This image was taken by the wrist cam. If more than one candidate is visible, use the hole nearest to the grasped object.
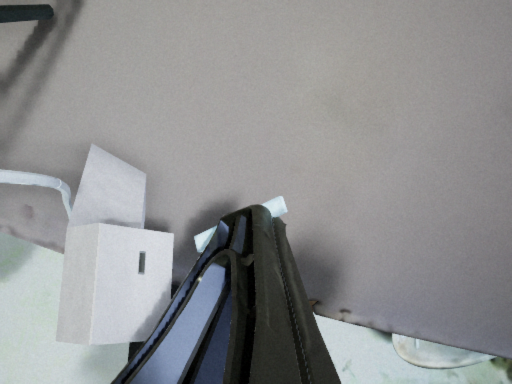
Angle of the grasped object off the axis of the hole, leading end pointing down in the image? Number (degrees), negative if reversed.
14.7

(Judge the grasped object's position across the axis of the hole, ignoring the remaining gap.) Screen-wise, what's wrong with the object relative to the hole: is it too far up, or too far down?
It's too far up on the screen.

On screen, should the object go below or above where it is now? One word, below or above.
below

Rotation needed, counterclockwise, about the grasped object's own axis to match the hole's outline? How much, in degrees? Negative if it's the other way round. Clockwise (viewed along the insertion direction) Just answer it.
-4.0

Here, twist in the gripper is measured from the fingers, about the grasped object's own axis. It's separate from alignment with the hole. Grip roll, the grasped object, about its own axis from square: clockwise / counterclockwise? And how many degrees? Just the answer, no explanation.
23.9° counterclockwise

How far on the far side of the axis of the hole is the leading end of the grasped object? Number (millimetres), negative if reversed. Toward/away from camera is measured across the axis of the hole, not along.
8.3

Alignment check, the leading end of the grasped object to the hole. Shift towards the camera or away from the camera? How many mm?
8.3 mm towards
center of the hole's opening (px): (142, 262)
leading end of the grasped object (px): (196, 244)
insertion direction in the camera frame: [-0.78, 0.14, 0.62]
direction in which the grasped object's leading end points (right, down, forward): [-0.74, 0.38, 0.56]
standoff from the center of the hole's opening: 14.0 mm
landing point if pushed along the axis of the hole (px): (164, 247)
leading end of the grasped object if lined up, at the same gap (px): (175, 260)
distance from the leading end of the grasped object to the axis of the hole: 9.2 mm
